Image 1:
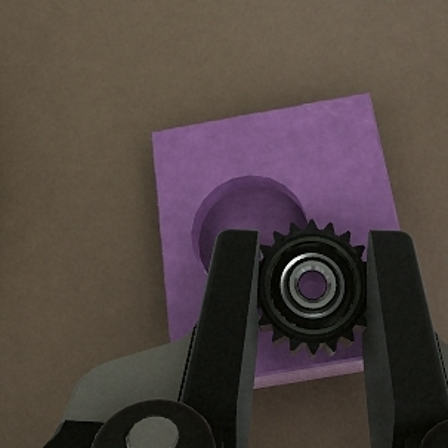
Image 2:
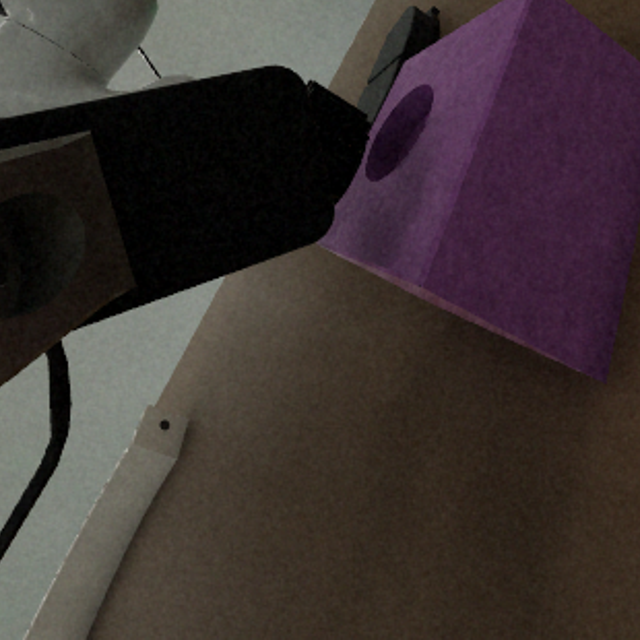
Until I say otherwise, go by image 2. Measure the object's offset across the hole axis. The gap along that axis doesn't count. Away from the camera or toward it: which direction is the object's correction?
Away from the camera.

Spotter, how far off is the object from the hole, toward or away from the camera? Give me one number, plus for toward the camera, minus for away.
+13.5 mm

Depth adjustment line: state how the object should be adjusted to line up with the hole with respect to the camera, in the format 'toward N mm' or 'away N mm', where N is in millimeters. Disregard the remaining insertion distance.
away 13.5 mm

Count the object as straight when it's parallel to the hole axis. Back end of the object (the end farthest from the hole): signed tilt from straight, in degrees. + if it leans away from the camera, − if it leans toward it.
-5°

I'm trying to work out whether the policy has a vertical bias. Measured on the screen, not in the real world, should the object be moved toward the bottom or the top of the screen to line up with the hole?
Top

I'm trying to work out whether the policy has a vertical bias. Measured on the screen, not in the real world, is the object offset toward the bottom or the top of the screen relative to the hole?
Bottom

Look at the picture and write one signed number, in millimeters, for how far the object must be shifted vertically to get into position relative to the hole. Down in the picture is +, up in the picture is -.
-11.2 mm
